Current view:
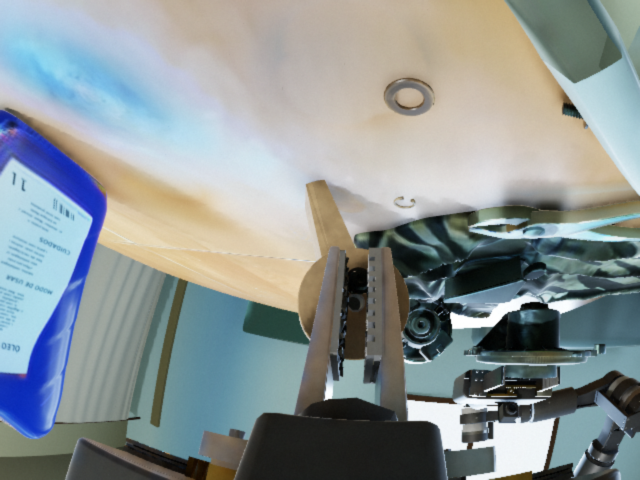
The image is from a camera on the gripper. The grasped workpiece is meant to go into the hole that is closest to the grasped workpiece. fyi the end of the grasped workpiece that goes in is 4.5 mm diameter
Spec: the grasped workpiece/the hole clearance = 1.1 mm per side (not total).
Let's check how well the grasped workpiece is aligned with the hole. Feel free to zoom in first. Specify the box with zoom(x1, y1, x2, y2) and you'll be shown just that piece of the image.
zoom(300, 230, 400, 330)
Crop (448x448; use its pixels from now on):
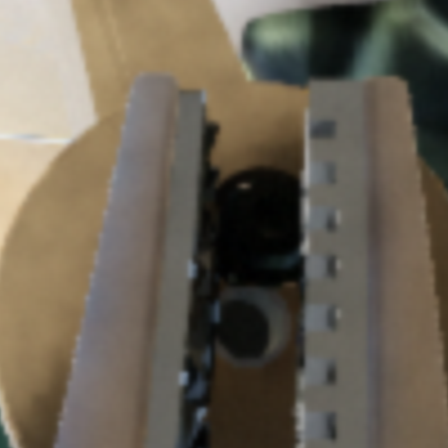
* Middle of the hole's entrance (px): (248, 324)
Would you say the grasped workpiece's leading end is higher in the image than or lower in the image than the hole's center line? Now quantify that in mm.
3 mm higher
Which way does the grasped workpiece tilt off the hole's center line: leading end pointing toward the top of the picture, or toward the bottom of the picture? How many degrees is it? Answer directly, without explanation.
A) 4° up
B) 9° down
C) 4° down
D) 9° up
B
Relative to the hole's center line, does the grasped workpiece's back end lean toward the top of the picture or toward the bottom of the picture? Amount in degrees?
9° up
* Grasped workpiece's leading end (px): (239, 263)
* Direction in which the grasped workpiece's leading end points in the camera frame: [-0.14, 0.46, 0.87]
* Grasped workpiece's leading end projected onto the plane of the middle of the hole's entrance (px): (210, 293)
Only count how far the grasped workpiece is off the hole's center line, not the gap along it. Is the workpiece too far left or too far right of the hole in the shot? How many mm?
Left, 4 mm
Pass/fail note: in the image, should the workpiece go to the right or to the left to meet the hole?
To the right
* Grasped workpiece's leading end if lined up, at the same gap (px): (282, 299)
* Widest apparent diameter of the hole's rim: 71 px
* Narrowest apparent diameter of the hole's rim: 69 px
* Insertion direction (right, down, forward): [-0.05, 0.32, 0.95]
